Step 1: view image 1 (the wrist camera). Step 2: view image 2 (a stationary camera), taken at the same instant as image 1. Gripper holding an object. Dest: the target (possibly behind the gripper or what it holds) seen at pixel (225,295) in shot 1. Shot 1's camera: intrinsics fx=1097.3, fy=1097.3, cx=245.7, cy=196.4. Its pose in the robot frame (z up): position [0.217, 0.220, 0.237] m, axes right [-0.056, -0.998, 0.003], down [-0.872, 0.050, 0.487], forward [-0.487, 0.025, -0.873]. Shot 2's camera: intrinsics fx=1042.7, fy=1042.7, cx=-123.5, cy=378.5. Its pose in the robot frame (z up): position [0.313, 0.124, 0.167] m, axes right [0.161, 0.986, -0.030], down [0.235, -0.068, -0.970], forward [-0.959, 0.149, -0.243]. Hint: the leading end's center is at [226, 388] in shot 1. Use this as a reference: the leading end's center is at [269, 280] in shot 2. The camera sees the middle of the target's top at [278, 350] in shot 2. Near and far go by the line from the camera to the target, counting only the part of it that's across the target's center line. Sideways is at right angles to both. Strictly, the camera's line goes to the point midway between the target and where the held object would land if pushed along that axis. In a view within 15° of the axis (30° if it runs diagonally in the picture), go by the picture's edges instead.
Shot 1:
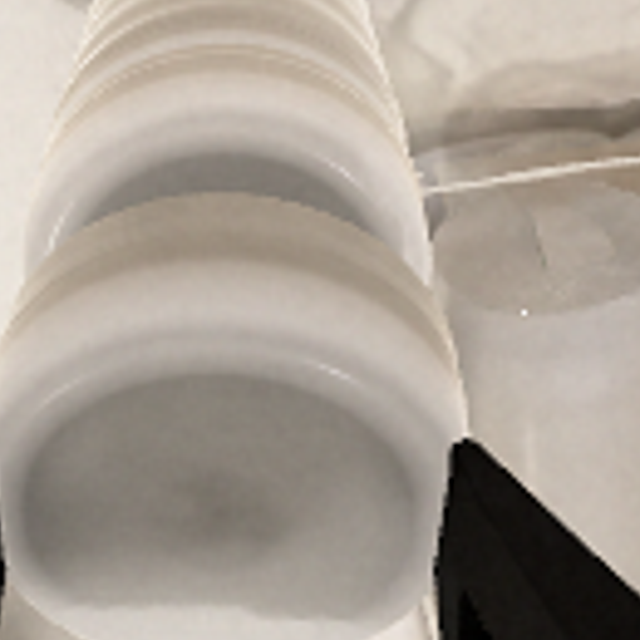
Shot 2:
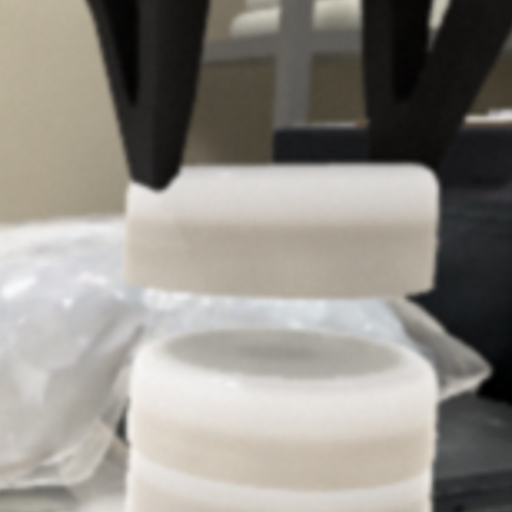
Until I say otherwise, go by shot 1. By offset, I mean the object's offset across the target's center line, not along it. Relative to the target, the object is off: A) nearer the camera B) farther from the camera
B
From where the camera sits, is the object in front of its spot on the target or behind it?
behind
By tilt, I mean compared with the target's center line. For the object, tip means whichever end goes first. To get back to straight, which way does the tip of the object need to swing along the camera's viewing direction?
Away from the camera
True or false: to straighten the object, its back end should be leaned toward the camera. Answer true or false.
true
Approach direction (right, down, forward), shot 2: [0.03, 0.97, 0.24]
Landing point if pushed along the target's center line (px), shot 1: [227, 326]
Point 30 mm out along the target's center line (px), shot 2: [289, 185]
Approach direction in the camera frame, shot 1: [0.00, -0.49, 0.87]
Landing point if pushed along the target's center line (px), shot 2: [265, 345]
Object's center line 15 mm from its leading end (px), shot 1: [221, 483]
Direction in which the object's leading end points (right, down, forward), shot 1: [0.02, -0.52, 0.85]
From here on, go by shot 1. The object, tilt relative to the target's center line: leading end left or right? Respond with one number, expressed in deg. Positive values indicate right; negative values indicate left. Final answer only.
1
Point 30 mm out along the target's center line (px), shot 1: [221, 463]
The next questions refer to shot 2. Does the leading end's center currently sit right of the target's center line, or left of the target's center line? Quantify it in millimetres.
2 mm left
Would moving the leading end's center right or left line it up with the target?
Right
